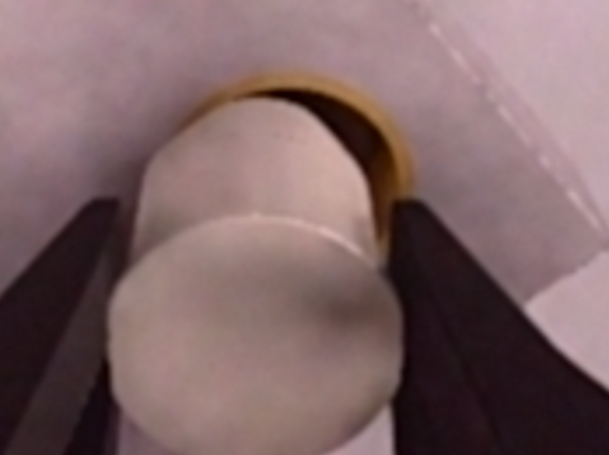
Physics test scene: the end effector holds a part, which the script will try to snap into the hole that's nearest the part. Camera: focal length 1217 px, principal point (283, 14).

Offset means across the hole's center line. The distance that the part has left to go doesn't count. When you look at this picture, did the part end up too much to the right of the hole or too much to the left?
left
